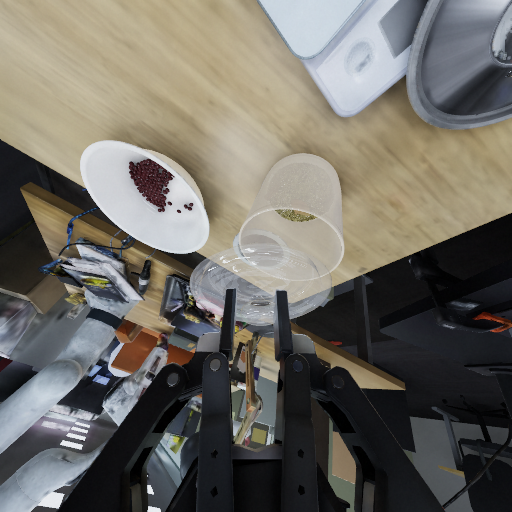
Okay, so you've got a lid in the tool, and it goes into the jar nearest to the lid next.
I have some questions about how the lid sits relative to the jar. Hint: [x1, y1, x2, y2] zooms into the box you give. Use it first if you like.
[130, 90, 380, 340]
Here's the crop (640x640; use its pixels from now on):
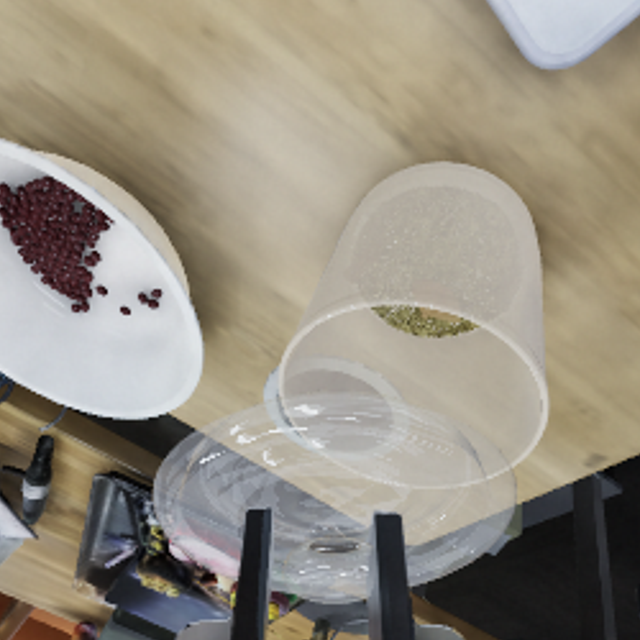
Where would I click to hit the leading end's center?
(333, 482)
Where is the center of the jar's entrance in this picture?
(404, 411)
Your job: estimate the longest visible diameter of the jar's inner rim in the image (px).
261 px
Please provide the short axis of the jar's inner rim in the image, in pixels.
176 px
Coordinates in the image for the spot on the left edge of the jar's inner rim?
(282, 381)
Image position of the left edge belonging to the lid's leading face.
(192, 475)
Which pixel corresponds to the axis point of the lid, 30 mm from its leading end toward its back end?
(335, 587)
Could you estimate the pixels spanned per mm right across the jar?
3.0
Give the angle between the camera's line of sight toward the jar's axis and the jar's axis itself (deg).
48°
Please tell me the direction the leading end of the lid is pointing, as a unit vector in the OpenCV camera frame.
[0.00, -0.77, 0.64]
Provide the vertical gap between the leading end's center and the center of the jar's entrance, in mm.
40 mm
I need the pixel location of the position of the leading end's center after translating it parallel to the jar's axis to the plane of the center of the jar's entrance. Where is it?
(363, 381)
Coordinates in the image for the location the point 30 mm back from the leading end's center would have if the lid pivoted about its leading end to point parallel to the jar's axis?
(304, 583)
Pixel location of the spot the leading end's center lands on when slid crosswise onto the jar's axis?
(383, 513)
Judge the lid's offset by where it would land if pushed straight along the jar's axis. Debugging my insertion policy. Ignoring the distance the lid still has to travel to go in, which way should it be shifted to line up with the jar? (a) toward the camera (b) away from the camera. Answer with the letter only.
b
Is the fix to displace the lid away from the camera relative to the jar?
Yes
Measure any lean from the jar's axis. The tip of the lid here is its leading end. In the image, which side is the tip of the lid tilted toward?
Left
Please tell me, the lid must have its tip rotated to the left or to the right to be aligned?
To the right.
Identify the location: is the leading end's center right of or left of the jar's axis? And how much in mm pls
left, 15 mm
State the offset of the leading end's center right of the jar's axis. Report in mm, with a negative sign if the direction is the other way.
-15
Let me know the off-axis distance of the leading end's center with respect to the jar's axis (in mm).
18 mm
